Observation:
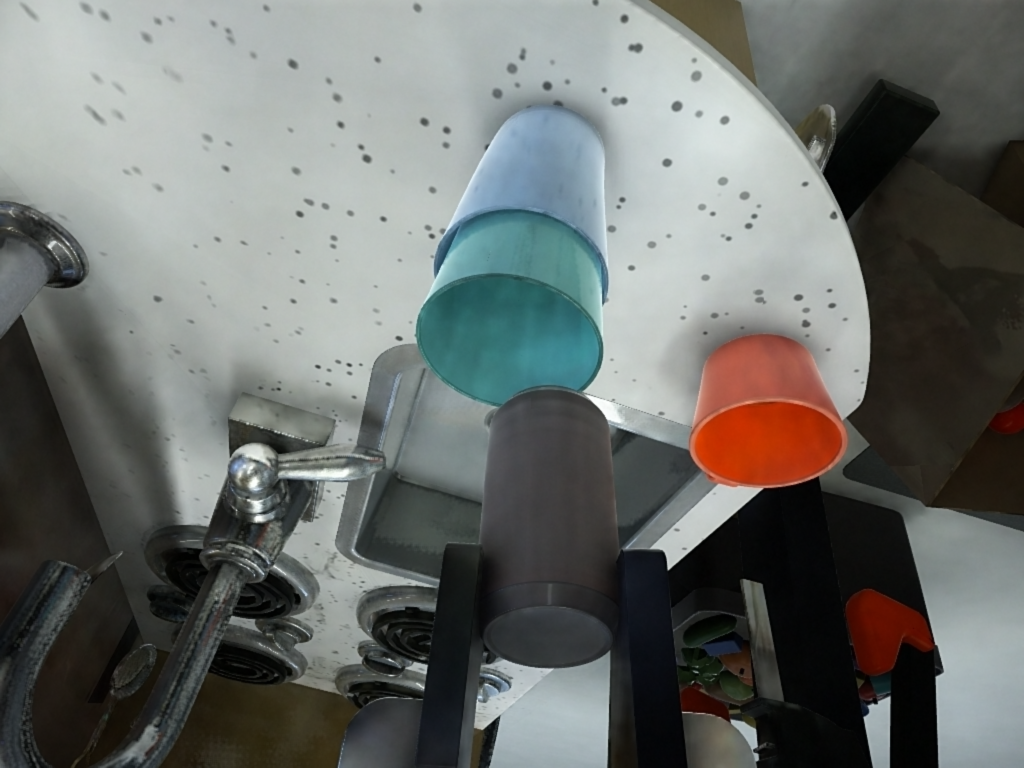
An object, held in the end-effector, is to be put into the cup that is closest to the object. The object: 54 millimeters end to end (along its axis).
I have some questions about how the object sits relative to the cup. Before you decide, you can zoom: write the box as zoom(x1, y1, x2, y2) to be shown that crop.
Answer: zoom(290, 200, 820, 730)
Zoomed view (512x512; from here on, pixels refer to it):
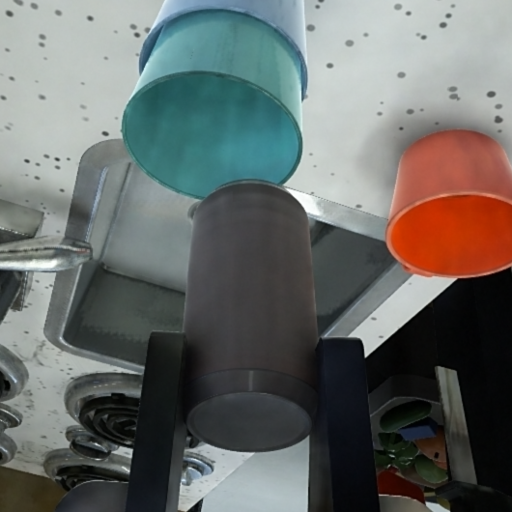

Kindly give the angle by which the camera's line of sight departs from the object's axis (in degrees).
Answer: 46

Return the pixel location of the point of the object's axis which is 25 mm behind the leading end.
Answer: [249, 297]

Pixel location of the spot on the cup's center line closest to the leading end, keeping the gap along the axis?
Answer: [198, 201]

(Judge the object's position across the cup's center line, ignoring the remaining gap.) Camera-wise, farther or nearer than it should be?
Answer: Farther

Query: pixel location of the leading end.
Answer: [250, 213]

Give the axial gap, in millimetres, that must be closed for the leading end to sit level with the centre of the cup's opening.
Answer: 20.0 mm

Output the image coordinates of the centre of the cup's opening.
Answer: [210, 142]

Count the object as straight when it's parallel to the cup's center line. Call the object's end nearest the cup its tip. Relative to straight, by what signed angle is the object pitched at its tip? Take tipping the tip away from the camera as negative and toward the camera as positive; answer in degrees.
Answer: -6°

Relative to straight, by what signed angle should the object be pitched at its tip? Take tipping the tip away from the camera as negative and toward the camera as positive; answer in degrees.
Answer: +6°

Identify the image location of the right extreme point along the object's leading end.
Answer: [300, 219]

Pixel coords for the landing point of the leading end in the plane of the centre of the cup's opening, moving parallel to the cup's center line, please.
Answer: [259, 154]

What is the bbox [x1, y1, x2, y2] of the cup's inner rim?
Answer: [126, 76, 297, 197]

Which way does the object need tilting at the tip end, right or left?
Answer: Right

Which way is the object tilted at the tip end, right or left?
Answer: Left
